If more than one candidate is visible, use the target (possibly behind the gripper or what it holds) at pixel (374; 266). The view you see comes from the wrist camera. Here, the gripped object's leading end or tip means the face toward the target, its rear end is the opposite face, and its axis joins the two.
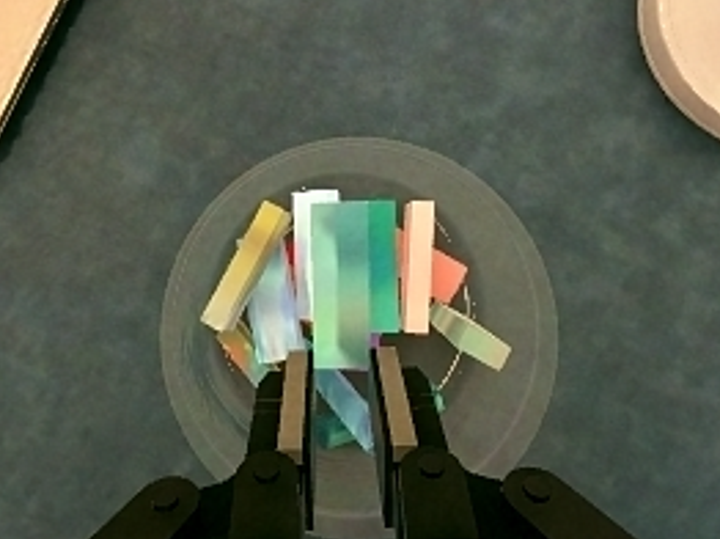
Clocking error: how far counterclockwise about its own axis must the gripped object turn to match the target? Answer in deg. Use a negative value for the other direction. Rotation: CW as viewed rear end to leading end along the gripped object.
0.6
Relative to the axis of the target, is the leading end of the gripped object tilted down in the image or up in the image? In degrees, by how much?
Unclear from this view: somewhere between 17.0° up and 11.0° down. I'd look again from closer, or from another side.
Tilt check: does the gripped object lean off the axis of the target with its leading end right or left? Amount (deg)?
Hard to tell from this view: somewhere between 25.0° left and 3.0° right. A closer look or another angle would help.
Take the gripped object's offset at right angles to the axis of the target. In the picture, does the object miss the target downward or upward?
It misses downward in the picture.
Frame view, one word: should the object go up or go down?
up
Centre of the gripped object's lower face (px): [339, 282]
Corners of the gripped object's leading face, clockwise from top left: [311, 202], [365, 202], [368, 361], [313, 362]
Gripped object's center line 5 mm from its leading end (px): [340, 284]
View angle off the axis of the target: 5.4°
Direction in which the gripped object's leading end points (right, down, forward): [-0.03, 0.03, 1.00]
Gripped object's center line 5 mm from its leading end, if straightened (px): [340, 282]
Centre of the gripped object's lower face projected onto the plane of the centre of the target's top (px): [335, 277]
